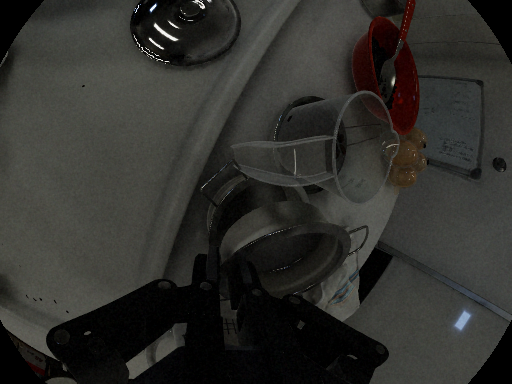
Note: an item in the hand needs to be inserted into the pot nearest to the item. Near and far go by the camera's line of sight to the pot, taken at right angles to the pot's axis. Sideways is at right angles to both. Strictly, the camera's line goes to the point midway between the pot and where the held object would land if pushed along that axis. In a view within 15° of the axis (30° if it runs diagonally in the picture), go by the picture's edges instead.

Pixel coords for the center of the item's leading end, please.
[275, 242]
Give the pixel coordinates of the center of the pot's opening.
[266, 230]
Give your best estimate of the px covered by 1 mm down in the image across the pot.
1.2
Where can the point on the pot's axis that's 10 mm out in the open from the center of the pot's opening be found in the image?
[272, 235]
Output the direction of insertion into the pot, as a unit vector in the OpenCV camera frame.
[-0.44, -0.27, 0.86]
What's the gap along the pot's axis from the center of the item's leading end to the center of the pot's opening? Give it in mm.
17.4 mm
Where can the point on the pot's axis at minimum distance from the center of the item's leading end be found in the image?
[277, 240]
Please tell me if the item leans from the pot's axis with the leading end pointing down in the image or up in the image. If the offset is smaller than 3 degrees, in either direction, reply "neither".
up
